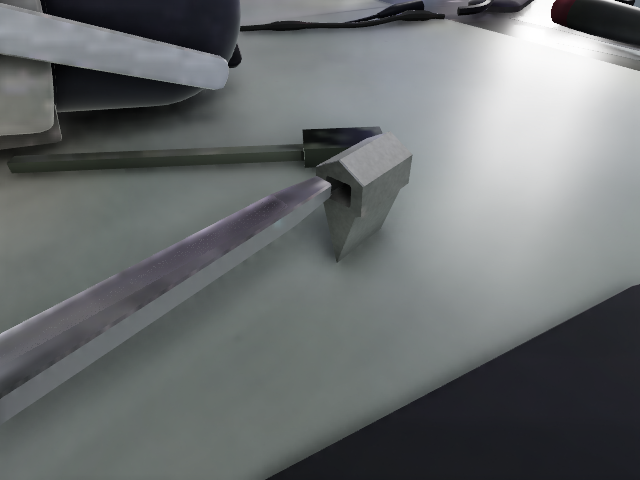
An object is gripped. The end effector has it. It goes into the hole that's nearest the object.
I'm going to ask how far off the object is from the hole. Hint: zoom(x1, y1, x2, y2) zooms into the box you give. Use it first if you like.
zoom(230, 100, 360, 230)
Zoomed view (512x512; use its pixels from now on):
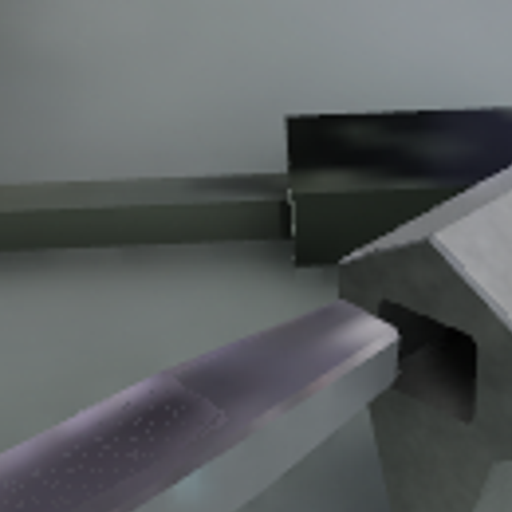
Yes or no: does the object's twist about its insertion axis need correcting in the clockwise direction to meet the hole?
No
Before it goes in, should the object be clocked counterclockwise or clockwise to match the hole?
counterclockwise
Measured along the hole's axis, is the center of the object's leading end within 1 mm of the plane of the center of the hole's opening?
No
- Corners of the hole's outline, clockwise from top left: [378, 295], [477, 338], [473, 426], [378, 381]
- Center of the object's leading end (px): [366, 341]
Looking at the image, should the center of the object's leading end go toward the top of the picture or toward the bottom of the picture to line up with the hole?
Down
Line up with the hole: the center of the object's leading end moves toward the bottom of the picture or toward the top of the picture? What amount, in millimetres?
Down, 3 mm
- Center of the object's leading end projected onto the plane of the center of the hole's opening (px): [410, 314]
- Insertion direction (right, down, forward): [0.66, -0.47, 0.58]
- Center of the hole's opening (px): [426, 361]
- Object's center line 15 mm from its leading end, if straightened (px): [214, 432]
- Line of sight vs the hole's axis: 49°
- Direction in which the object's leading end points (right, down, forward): [0.67, -0.47, 0.58]
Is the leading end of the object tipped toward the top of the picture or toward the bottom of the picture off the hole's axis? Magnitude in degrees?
0°
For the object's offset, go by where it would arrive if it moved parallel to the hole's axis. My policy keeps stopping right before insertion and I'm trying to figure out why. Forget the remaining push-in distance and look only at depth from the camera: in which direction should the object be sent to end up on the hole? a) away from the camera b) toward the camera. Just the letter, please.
a
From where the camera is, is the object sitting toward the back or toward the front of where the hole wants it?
front
